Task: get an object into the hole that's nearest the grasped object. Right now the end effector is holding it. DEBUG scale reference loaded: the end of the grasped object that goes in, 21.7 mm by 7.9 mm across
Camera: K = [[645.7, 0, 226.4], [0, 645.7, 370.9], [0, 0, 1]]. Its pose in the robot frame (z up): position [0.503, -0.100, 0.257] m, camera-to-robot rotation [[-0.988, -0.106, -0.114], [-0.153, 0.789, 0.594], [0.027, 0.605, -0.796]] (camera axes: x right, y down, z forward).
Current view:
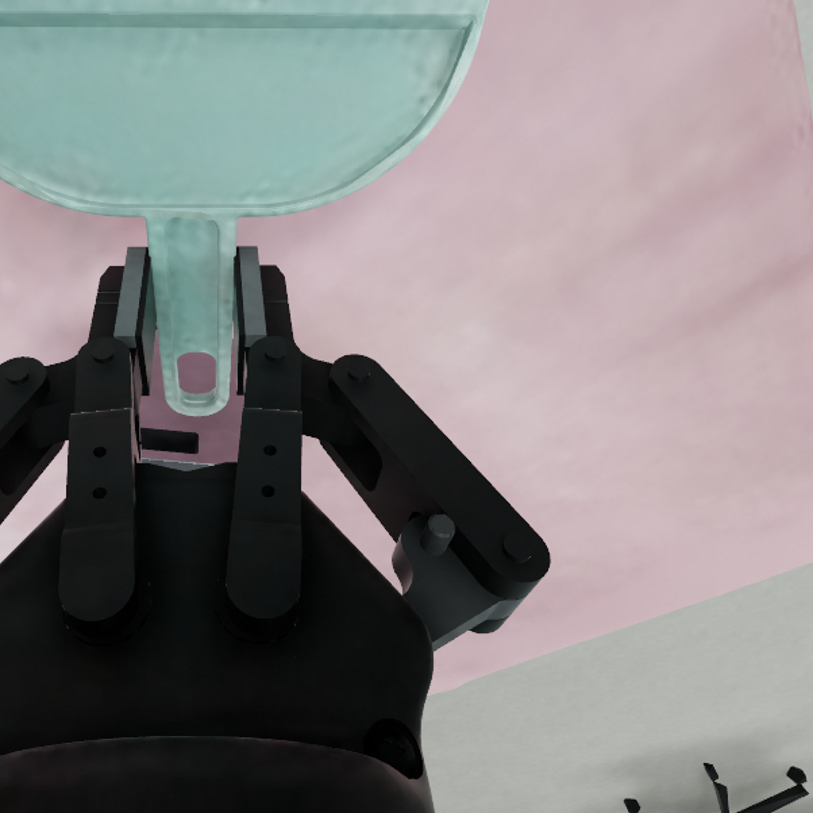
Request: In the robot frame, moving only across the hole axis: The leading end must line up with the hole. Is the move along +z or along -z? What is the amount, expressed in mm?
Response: 11.6 mm -z
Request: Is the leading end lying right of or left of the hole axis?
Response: right
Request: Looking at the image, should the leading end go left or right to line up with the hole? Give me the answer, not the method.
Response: left
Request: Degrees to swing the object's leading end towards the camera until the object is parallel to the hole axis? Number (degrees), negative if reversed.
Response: 9
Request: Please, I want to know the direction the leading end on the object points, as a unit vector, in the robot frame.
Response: [-0.14, 0.98, -0.15]
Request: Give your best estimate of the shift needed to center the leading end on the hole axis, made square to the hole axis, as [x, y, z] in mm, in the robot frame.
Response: [9.1, 0.0, -11.6]
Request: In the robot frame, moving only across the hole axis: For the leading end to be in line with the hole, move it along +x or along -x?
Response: +x
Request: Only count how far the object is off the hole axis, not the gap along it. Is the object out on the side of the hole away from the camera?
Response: No
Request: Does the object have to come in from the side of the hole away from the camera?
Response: No
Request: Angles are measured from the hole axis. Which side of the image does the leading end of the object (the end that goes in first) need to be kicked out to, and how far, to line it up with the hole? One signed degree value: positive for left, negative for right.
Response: 8°
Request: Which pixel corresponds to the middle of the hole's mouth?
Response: (165, 440)
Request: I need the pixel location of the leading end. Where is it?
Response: (197, 409)
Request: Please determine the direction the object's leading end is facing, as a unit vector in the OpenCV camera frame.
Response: [-0.01, 0.69, 0.72]
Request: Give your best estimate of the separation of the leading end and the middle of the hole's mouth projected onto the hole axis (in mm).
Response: 27.1
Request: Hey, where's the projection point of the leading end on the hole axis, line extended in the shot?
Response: (172, 385)
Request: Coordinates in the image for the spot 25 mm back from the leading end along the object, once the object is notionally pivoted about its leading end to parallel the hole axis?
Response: (207, 350)
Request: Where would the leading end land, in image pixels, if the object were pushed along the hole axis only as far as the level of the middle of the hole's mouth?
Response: (188, 464)
